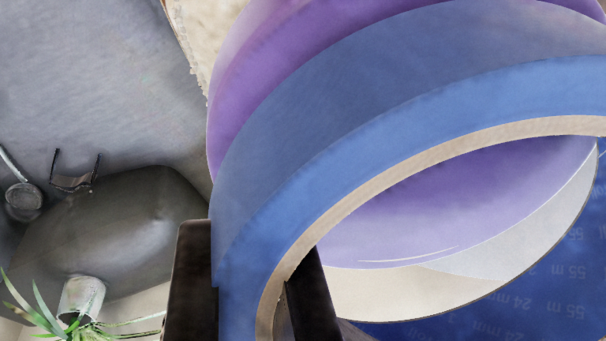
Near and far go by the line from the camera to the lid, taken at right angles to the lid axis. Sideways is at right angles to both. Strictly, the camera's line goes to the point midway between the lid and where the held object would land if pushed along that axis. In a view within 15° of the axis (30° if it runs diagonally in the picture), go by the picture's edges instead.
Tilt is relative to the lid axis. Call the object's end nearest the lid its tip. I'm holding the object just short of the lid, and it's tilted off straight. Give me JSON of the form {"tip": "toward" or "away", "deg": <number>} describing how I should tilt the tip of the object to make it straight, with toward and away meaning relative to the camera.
{"tip": "toward", "deg": 5}
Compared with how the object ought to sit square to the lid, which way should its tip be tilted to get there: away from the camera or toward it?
Toward it
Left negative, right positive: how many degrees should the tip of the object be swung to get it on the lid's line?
6°
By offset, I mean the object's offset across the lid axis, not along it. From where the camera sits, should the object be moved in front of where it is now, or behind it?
in front
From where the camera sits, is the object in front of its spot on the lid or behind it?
behind
